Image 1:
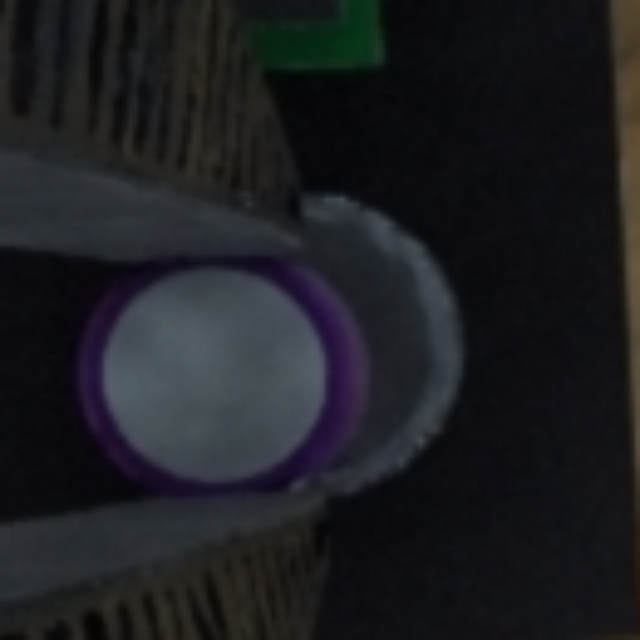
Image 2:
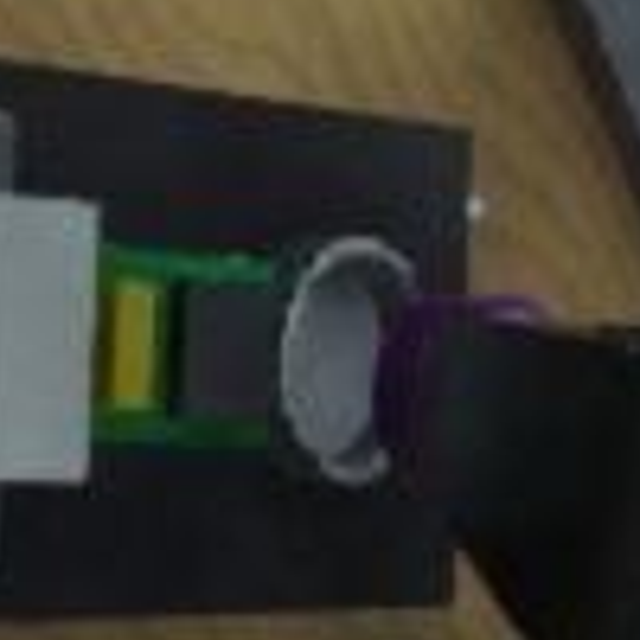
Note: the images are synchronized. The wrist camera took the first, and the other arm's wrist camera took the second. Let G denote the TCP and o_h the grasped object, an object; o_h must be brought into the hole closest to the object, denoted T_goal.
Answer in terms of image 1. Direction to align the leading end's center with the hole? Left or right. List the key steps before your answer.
Leading end at (241, 375), hole at (296, 346)
Gap along the axis ≈ 6.8 mm
Pushed straight in, it lands at (258, 373)
Its miss has a component of 37.9 px left
Scale that way ≈ 13.99 px/mm
Offset = 37.9 / 13.99 = 2.7 mm
So: right
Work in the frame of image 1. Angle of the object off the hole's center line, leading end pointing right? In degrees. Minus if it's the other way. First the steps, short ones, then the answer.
Leading end at (241, 375)
10 mm back along its center line: (215, 374)
If it were straight, that would be at (213, 378)
The difference has a component of 1.2 px right
At about 15.22 px/mm, that's 1.2 / 15.22 = 0.1 mm
Its back end leans asin(0.1 / 10) = 1° that way, so its leading end points left
So: -1
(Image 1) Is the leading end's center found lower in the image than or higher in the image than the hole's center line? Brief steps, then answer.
Leading end at (241, 375), hole at (296, 346)
Gap along the axis ≈ 6.8 mm
Pushed straight in, it lands at (258, 373)
Its miss has a component of 26.8 px down in the image
Scale that way ≈ 13.47 px/mm
Offset = 26.8 / 13.47 = 2.0 mm
So: lower
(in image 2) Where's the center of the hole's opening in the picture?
(360, 360)
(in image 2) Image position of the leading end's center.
(430, 393)
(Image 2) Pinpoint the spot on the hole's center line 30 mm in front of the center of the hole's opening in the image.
(633, 370)
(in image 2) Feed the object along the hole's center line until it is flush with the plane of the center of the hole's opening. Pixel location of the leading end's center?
(371, 390)
